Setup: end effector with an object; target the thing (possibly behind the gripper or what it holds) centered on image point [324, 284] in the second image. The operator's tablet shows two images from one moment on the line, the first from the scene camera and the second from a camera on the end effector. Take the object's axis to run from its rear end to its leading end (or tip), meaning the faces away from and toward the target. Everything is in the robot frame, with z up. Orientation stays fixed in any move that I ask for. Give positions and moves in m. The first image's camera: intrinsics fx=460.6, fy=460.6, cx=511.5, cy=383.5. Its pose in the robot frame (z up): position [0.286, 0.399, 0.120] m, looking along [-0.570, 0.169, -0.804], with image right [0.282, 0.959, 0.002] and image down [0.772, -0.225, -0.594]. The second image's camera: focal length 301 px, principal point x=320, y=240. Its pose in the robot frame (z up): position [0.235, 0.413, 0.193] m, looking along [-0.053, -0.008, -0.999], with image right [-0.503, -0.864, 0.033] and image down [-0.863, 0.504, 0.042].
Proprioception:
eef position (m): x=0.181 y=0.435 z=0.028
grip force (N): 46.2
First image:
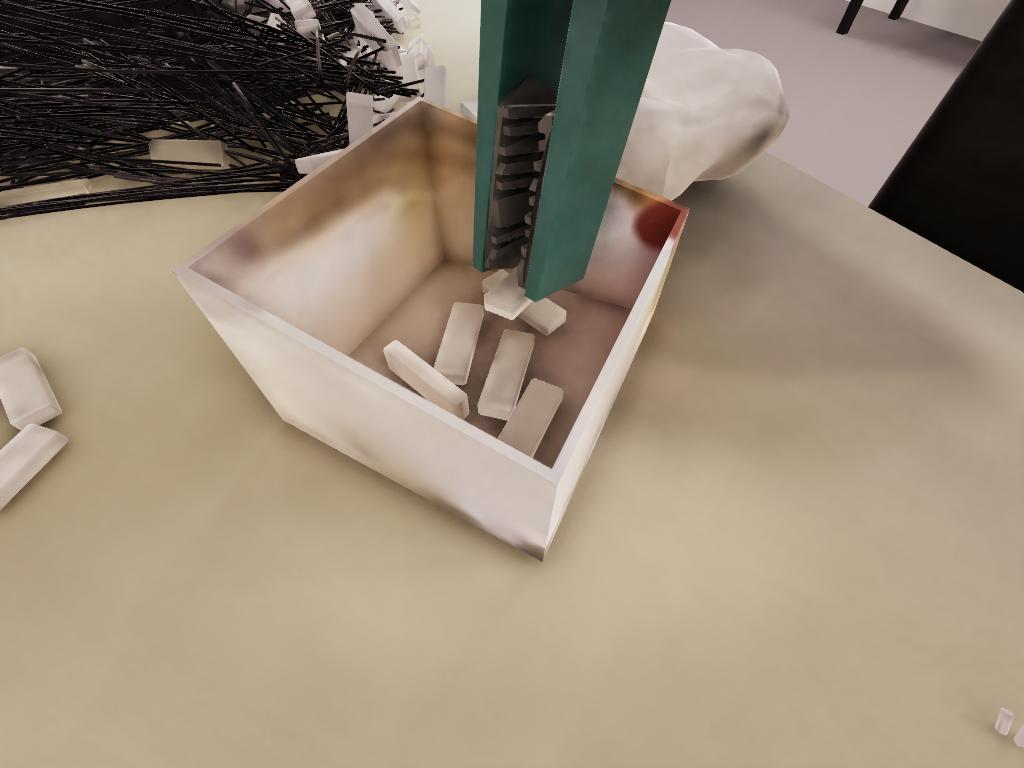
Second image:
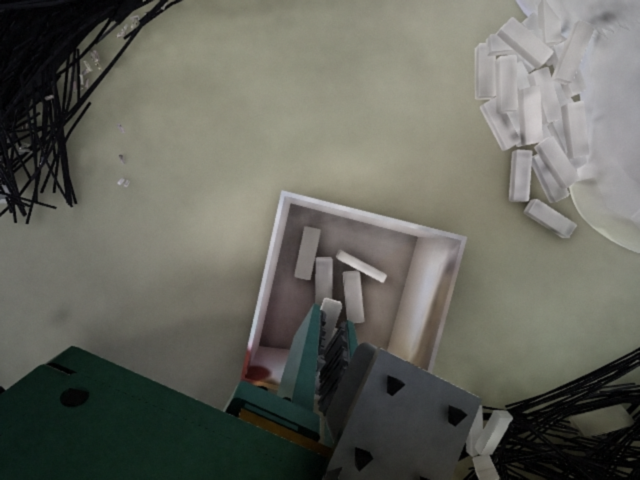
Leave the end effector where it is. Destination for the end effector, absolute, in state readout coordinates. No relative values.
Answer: x=0.181 y=0.435 z=0.028
